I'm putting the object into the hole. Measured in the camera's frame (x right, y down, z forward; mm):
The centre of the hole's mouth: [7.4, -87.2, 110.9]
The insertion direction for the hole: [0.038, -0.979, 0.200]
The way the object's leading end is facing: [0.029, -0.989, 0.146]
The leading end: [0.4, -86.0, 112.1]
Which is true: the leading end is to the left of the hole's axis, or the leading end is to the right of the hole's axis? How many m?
Left, 0.0069 m

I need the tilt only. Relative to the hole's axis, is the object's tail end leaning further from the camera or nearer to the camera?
Further

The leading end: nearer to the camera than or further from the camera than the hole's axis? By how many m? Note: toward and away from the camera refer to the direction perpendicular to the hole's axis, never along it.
Further, 0.0015 m

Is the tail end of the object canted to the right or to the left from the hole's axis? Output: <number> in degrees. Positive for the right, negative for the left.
1
